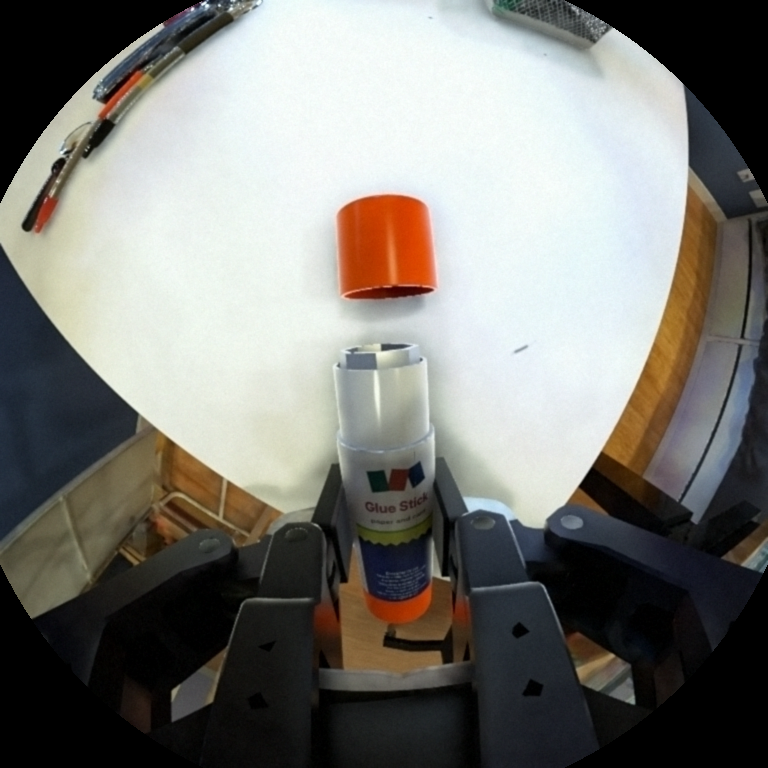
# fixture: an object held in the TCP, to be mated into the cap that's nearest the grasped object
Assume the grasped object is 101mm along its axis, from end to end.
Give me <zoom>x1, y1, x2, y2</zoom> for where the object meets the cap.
<zoom>120, 160, 590, 630</zoom>
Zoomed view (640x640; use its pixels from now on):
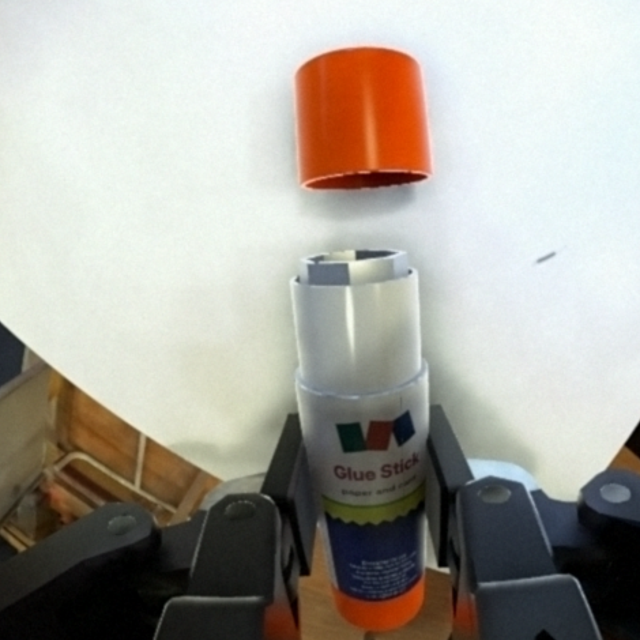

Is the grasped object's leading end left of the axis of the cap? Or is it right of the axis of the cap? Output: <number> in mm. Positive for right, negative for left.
-4.0

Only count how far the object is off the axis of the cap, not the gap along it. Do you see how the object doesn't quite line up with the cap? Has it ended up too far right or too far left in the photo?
It's ended up too far left.

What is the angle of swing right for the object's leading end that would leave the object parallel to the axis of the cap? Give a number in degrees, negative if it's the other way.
0

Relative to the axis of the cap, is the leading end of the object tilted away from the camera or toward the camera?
toward

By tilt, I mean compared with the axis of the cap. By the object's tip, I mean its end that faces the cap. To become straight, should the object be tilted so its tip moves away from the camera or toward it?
It should be tilted so its tip moves away from the camera.
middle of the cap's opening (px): (366,181)
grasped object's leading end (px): (352,255)
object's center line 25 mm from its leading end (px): (361,376)
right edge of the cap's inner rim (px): (428,178)
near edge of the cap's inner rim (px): (367,172)
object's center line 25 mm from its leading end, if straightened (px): (361,379)
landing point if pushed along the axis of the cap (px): (346,178)
